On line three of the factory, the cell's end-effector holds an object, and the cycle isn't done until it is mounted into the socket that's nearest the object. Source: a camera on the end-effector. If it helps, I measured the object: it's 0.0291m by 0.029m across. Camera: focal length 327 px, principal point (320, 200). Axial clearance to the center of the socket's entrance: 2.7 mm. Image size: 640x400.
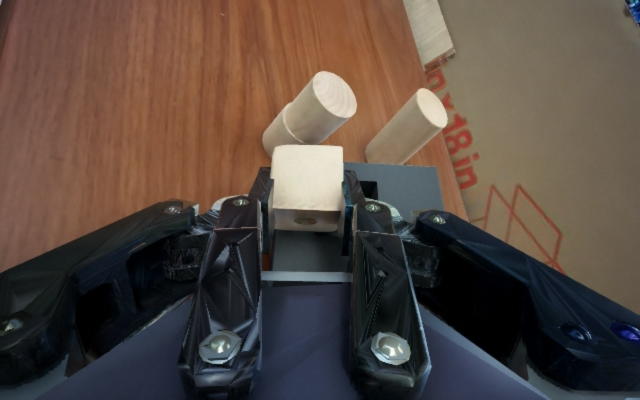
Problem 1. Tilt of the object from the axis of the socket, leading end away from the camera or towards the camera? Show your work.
If it were straight, the object would be seen about 28° from end-on
It's seen about 21° from end-on
Its rear end leans 28 - 21 = 7° towards the camera, so its leading end points away from the camera
Final answer: Away
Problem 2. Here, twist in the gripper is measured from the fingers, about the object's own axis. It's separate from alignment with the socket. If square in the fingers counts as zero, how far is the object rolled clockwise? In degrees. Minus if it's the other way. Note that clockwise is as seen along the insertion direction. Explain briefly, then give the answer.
Across its leading end, its midline runs from (275, 200) to (335, 203)
Square in the fingers, that would run from (275, 201) to (335, 203)
So it's rolled about 1° clockwise
Final answer: 1
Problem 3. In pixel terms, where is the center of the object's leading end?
(305, 202)
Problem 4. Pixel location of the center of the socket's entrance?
(347, 207)
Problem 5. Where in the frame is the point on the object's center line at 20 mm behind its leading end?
(306, 185)
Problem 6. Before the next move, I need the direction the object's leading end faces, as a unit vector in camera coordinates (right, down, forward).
[-0.06, 0.36, 0.93]
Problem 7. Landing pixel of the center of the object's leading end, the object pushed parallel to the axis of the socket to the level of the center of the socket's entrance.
(305, 204)
